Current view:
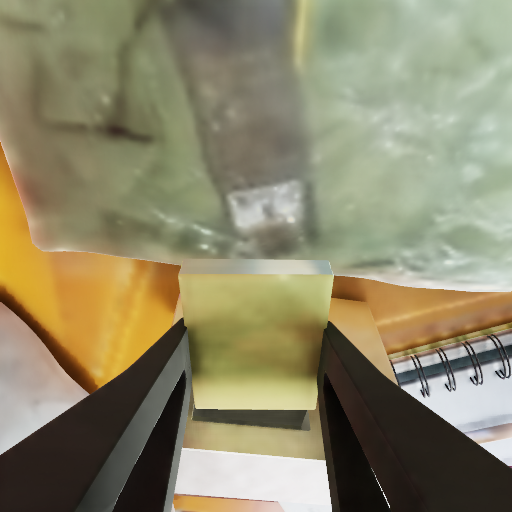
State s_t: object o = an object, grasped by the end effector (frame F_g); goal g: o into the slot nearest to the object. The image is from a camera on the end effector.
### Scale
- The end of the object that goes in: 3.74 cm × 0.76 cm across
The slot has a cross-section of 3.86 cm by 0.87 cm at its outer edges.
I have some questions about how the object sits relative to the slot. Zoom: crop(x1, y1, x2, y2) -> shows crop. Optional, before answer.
crop(120, 210, 370, 460)
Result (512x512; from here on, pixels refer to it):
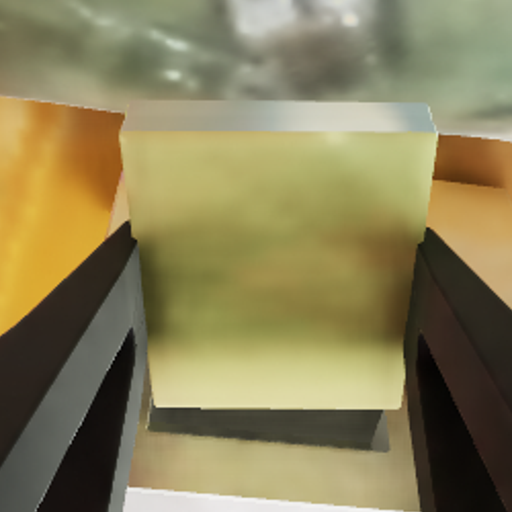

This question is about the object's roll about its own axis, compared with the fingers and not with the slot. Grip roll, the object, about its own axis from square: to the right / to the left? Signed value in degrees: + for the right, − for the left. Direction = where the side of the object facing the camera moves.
0

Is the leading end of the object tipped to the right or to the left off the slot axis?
right

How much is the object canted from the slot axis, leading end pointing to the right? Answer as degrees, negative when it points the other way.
+9

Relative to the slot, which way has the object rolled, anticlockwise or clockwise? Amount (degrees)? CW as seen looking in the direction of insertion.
0°

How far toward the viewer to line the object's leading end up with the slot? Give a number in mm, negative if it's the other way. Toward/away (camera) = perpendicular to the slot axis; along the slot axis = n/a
0

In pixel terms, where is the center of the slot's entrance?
(270, 418)

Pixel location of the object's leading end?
(277, 390)

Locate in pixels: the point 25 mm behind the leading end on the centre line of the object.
(278, 272)

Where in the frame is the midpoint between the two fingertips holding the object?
(277, 255)

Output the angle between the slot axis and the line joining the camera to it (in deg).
36°

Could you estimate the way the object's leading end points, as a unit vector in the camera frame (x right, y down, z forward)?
[-0.01, 0.85, 0.53]

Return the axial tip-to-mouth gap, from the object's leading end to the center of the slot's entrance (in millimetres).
7 mm

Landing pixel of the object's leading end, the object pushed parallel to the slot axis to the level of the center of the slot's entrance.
(270, 419)

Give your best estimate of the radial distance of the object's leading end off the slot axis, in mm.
0 mm
